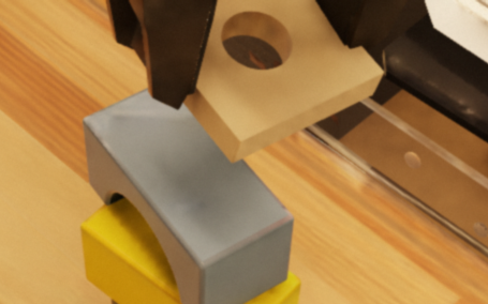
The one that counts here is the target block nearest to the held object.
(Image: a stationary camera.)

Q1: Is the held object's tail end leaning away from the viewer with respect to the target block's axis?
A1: no

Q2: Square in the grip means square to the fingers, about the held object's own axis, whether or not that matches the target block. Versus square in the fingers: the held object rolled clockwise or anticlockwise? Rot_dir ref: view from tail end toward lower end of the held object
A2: anticlockwise

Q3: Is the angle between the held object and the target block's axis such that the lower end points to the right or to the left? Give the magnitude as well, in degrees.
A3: left, 10.2°

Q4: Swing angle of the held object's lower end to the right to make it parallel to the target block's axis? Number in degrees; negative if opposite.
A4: 10.2

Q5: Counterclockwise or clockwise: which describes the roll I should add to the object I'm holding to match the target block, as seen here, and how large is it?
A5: Clockwise, 3.3°.

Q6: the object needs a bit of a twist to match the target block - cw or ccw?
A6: cw

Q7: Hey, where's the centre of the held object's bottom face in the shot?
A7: (249, 62)

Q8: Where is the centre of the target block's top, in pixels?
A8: (184, 165)

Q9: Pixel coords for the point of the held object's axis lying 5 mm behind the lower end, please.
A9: (254, 50)

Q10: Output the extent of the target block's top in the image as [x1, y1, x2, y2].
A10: [79, 73, 297, 268]

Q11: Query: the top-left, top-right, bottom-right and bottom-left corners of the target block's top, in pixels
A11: (79, 116), (171, 73), (297, 216), (200, 268)

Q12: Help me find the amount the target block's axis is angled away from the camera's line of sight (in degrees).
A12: 39.5°

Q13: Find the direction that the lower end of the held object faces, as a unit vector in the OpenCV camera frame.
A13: [-0.18, 0.50, 0.85]

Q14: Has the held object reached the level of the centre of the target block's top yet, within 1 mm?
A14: no

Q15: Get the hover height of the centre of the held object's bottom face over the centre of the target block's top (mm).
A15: 39.3 mm

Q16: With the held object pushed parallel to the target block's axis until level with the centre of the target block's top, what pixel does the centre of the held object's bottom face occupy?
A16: (243, 167)
